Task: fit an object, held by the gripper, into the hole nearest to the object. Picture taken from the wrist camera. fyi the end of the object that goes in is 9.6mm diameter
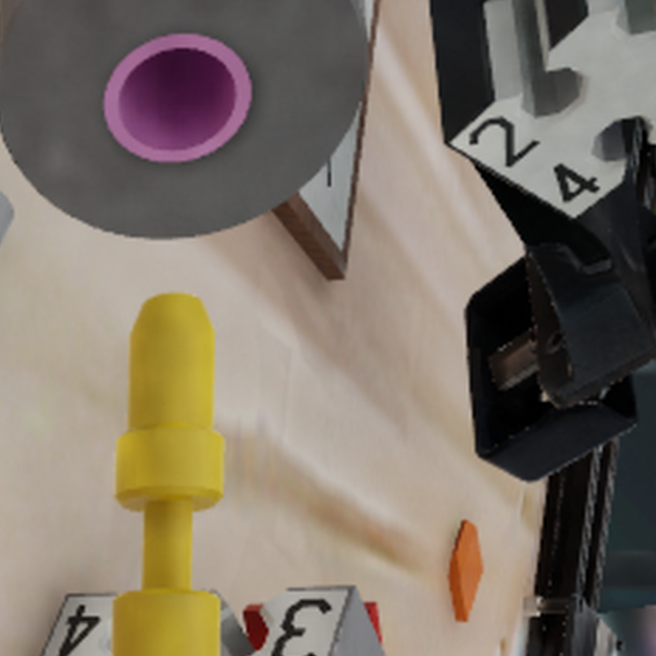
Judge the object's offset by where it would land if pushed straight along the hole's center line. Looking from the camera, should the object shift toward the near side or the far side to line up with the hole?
Near side
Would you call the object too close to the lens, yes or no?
No
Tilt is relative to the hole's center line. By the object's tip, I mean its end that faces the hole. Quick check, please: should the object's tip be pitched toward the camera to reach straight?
No
